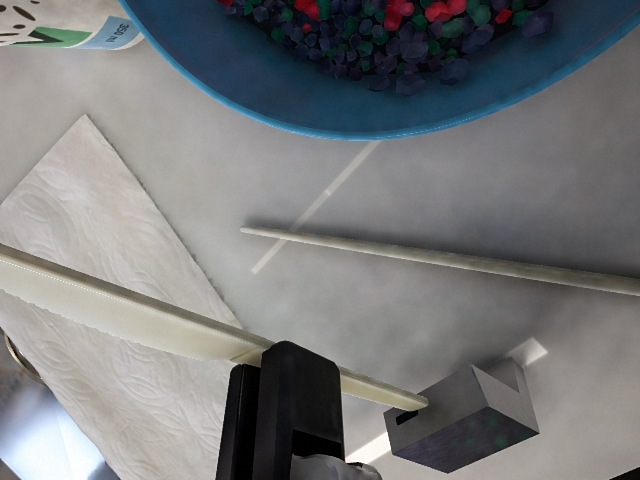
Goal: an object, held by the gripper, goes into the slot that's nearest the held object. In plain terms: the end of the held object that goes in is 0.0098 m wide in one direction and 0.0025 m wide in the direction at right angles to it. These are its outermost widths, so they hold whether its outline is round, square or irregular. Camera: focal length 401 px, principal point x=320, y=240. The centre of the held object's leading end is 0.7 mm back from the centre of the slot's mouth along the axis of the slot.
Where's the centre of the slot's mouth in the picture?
x=406, y=416
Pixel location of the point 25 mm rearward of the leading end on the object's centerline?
x=381, y=392
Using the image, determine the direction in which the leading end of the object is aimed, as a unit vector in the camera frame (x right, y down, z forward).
[0.68, 0.42, 0.60]
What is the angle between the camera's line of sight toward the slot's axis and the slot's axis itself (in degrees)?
40
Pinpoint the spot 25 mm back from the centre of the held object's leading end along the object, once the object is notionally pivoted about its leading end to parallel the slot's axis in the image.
x=376, y=385
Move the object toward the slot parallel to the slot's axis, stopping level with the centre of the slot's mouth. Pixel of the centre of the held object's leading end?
x=421, y=406
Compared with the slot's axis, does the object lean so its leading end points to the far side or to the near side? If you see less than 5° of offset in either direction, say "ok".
Far side
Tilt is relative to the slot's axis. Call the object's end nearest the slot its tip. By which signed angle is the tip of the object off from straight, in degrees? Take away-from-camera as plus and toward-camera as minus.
+7°
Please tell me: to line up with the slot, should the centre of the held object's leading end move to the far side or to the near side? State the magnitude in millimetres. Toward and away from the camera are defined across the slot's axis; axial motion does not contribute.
5.0 mm to the far side
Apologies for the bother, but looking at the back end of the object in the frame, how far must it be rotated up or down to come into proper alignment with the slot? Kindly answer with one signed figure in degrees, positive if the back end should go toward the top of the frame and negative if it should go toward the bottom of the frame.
+4°
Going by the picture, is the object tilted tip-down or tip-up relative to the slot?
tip-up
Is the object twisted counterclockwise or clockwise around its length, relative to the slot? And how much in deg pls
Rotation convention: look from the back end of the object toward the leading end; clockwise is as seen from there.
6° clockwise
